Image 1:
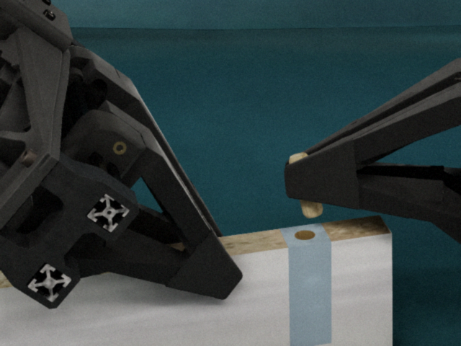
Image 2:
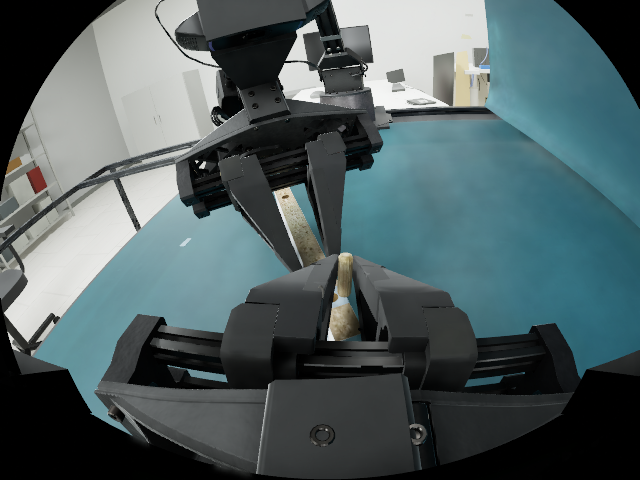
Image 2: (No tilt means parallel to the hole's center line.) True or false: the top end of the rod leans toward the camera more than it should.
False
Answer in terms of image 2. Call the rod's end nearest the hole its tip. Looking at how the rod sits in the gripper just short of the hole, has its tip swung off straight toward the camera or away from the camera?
Its tip has swung 12° toward the camera.
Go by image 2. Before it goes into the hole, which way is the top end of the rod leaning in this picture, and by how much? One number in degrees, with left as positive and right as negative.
-11°
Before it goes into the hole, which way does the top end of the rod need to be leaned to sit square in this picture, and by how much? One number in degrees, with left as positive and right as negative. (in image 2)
11°
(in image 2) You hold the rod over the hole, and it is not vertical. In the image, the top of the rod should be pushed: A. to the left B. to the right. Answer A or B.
A
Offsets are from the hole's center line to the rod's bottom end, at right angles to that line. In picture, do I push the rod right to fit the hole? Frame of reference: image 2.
No
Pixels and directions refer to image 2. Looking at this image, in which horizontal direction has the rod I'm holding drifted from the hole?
To the right.
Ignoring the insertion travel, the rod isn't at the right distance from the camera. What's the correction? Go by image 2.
Move it farther from the camera.
